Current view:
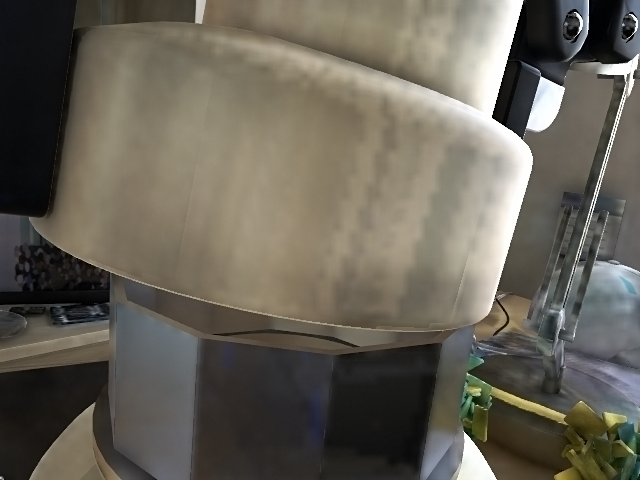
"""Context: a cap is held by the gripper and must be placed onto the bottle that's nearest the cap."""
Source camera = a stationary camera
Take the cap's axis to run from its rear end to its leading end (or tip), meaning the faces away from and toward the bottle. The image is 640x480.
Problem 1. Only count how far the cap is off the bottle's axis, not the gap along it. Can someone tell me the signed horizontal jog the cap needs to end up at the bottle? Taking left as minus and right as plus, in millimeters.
+4.5 mm

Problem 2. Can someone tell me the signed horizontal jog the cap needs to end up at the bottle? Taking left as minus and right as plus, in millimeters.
+4.5 mm

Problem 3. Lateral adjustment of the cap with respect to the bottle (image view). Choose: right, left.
Right

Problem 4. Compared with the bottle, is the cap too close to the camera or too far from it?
Too close

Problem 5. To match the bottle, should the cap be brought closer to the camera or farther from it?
Farther

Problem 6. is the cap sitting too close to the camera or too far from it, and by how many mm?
too close to the camera, 6.7 mm

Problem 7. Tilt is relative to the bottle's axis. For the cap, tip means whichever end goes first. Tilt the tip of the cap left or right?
Right

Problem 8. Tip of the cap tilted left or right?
Left

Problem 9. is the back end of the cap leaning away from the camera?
yes

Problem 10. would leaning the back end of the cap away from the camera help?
no
